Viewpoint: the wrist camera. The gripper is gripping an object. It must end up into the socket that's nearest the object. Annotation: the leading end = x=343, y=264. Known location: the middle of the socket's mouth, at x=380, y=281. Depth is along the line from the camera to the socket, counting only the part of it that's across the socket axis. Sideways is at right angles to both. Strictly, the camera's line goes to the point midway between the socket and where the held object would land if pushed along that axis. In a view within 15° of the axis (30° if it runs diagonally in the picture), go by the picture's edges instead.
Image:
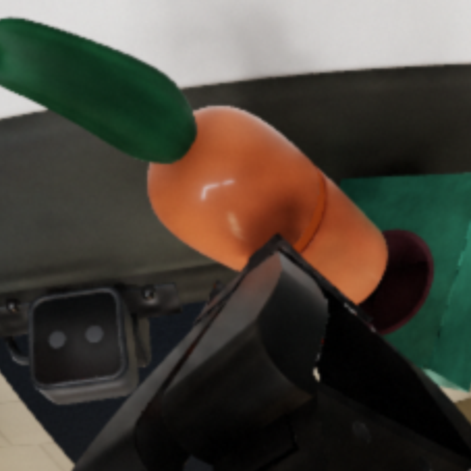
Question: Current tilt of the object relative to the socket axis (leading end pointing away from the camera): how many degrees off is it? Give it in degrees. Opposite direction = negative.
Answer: 5

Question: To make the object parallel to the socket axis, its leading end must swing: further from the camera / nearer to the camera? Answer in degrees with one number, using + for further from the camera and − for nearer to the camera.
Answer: -5

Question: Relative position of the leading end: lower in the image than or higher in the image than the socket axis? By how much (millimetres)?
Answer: 3 mm lower

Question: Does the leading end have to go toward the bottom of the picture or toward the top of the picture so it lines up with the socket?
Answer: Up

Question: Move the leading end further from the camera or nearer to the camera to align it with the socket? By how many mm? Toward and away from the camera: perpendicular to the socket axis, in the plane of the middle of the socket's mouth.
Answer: 2 mm nearer

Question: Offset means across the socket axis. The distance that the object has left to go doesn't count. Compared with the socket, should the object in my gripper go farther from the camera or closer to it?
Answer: It should go closer to the camera.

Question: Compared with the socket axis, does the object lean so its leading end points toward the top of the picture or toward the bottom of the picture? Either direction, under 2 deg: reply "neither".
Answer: neither

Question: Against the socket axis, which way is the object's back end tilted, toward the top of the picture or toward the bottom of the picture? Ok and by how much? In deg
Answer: 1 deg down

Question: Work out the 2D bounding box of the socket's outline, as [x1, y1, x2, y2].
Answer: [336, 233, 428, 331]

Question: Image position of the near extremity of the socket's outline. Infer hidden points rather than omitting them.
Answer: x=415, y=307

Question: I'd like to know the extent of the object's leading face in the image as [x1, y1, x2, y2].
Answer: [303, 219, 387, 311]

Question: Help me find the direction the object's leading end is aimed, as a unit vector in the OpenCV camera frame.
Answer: [0.56, 0.42, 0.71]

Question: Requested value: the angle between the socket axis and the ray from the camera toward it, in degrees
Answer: 42

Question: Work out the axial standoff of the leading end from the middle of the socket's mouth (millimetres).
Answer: 18

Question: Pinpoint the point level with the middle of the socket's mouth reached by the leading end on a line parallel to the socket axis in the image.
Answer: x=372, y=284

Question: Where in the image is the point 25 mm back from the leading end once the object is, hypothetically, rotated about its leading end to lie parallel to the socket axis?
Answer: x=297, y=230

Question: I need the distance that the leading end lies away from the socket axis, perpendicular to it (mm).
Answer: 4
